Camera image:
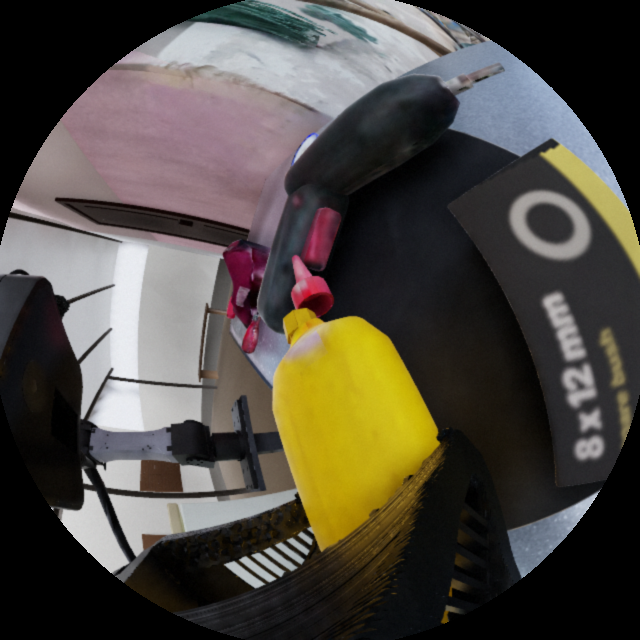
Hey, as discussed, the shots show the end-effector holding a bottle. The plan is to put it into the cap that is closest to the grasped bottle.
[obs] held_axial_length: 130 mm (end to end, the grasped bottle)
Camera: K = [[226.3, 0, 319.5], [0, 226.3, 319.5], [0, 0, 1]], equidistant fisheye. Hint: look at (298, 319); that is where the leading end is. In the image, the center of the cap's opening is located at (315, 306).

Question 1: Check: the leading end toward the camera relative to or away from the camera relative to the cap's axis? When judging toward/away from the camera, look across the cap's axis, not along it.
toward
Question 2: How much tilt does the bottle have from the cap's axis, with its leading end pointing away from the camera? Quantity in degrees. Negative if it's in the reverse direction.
+5
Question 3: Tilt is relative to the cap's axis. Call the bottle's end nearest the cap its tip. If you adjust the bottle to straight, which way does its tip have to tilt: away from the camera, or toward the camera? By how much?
Toward the camera, 5 degrees
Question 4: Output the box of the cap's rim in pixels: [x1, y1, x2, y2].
[298, 294, 332, 317]
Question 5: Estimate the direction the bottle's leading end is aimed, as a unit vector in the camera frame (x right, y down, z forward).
[-0.32, -0.75, 0.58]
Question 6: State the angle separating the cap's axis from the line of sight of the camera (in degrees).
55°
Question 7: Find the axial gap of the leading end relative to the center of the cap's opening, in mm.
7.4 mm
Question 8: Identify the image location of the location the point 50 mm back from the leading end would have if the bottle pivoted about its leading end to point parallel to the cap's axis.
(339, 431)
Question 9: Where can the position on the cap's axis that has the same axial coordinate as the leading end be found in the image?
(320, 318)
